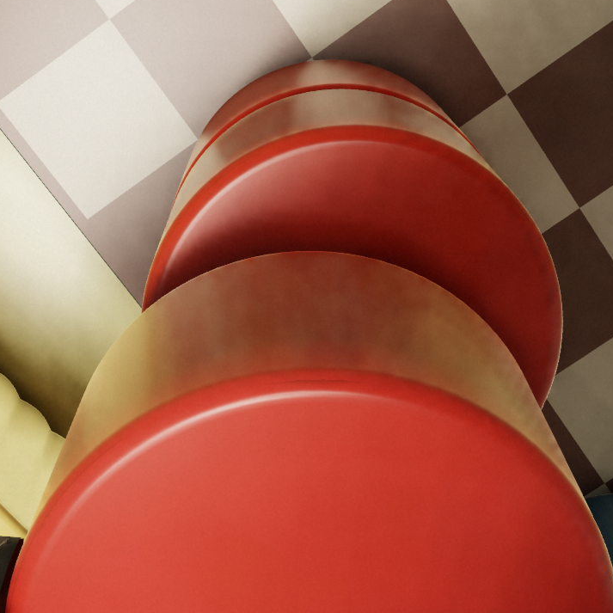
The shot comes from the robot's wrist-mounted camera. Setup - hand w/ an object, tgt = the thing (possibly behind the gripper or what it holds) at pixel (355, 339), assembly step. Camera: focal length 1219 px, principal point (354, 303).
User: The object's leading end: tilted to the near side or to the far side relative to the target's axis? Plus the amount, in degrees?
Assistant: near side, 1°

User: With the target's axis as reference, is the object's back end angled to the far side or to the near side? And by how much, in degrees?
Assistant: far side, 1°

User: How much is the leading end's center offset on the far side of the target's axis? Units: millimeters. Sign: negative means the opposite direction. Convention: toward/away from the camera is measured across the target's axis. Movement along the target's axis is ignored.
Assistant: 9.0

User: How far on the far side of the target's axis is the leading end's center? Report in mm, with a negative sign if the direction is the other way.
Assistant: 9.0

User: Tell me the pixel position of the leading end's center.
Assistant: (308, 470)

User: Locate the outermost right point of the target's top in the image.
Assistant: (566, 314)

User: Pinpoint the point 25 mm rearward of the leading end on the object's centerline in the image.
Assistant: (313, 590)

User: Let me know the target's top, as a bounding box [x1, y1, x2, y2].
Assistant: [141, 131, 561, 528]

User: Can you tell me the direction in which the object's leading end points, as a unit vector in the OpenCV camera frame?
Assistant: [-0.05, -0.33, 0.94]

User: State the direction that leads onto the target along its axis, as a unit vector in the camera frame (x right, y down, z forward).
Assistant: [-0.06, -0.30, 0.95]

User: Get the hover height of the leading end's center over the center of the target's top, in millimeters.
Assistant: 17.8 mm

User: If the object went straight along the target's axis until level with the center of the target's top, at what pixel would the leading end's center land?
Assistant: (305, 411)

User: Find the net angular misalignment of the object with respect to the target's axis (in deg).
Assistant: 2°
